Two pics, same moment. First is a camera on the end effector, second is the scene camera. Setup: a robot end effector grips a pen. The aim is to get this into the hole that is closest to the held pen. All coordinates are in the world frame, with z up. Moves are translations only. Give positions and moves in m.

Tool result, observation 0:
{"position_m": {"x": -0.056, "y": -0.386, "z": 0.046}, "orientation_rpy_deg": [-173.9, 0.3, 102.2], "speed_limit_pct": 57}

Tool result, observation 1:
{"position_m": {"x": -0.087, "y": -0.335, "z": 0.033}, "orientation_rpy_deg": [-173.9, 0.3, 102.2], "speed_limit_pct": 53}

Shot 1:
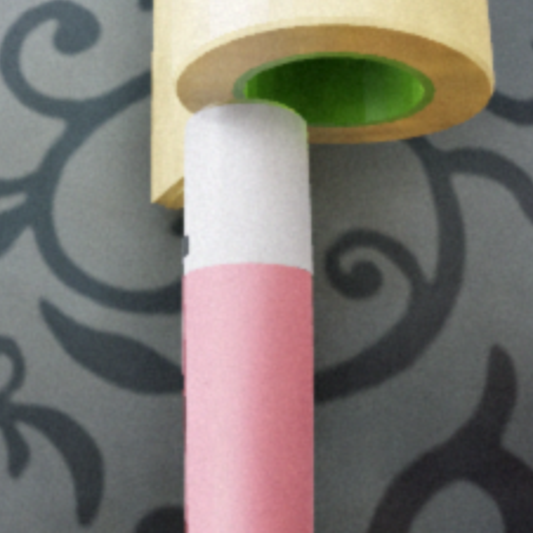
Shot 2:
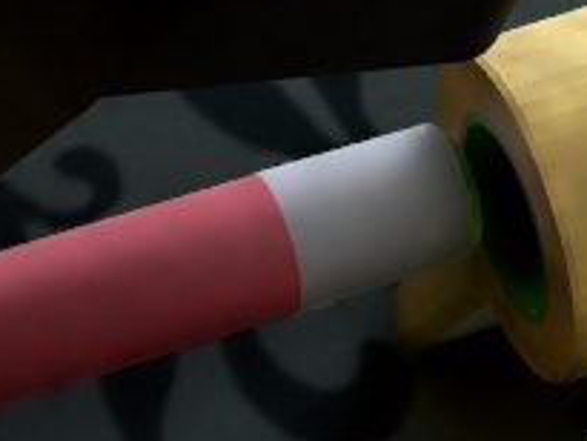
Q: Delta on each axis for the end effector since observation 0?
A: {"x": -0.031, "y": 0.051, "z": -0.013}
